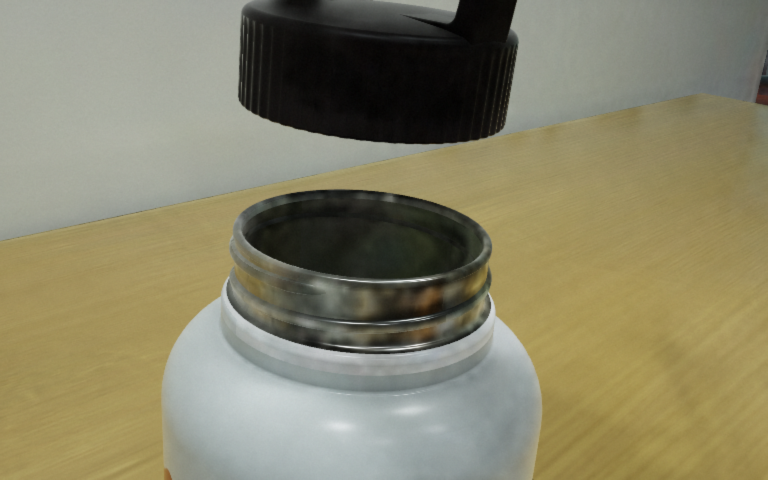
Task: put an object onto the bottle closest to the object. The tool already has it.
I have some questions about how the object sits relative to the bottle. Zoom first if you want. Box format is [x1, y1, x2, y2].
[170, 0, 640, 470]
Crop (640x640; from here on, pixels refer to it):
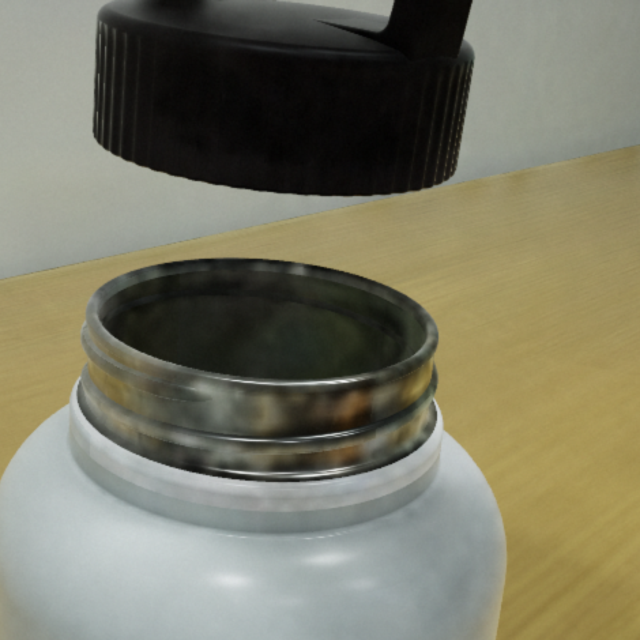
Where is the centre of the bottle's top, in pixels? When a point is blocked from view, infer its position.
(264, 310)
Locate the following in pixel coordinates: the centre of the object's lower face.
(275, 148)
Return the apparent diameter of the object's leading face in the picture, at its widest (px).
363 px
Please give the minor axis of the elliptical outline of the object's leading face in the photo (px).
80 px
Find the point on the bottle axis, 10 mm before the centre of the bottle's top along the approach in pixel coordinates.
(269, 253)
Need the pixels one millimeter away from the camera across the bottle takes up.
2.1
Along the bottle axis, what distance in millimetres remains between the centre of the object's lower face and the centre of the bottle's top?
20 mm
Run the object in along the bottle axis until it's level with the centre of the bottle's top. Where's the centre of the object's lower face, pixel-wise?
(267, 250)
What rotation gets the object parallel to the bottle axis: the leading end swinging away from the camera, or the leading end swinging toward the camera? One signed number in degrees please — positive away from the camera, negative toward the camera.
-0.6
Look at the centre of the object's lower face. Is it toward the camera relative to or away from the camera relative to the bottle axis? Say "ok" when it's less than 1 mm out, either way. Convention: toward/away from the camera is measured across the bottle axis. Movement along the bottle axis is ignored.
away
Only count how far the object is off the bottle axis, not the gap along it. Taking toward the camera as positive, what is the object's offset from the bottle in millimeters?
-34 mm
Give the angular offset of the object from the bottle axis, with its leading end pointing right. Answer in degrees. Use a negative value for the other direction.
-1.2
